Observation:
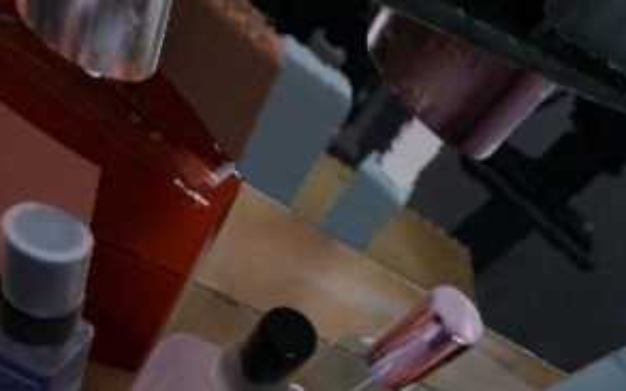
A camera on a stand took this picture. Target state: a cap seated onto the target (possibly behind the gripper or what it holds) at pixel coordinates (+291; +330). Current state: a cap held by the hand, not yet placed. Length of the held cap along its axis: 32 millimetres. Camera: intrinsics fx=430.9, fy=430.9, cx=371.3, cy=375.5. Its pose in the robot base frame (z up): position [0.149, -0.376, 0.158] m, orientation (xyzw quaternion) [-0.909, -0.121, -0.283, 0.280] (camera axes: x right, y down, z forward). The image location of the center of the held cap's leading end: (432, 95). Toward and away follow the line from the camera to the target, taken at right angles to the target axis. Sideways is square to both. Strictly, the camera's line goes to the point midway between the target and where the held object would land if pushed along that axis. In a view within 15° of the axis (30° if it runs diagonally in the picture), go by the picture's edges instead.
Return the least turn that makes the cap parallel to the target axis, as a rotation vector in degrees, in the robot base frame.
[0, 0, 0]

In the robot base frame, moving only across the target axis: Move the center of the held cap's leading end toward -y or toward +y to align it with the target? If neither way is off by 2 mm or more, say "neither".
-y

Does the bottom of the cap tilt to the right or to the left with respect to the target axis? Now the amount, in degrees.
0 degrees

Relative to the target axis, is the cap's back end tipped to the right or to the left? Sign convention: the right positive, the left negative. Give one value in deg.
0

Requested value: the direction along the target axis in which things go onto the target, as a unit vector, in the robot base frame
[0.00, 0.00, -1.00]

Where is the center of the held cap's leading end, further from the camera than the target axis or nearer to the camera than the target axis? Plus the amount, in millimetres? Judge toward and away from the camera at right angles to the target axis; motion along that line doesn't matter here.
Further, 4.2 mm
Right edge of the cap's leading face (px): (488, 155)
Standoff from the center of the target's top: 41.7 mm
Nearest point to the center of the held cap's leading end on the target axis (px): (460, 141)
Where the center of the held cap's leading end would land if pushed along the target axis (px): (277, 297)
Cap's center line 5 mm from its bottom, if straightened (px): (463, 54)
